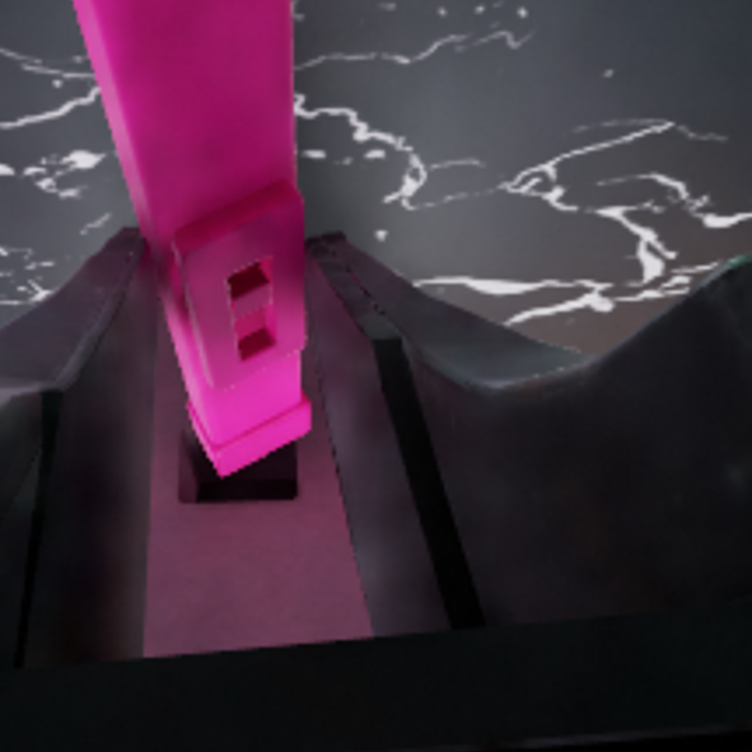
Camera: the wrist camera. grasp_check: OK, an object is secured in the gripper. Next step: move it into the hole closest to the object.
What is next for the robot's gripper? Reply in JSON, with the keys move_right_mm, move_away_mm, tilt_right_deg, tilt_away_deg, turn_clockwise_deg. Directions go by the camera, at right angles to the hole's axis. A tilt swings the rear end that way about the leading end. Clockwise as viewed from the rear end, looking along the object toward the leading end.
{"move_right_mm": -5.0, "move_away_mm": -4.3, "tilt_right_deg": -1, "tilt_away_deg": 6, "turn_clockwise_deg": 28}

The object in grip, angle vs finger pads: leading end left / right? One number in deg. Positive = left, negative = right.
-1.6

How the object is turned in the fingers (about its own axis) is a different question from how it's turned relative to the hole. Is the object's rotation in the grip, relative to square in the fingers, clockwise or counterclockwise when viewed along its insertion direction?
Counterclockwise

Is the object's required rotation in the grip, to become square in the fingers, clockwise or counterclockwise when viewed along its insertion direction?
Clockwise

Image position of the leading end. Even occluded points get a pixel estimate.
(252, 427)

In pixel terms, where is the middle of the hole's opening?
(237, 462)

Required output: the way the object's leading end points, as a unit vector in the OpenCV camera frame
[0.07, 0.54, 0.84]

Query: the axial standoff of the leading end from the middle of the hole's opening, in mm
7.7

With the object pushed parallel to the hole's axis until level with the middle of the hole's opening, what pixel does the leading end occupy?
(254, 442)
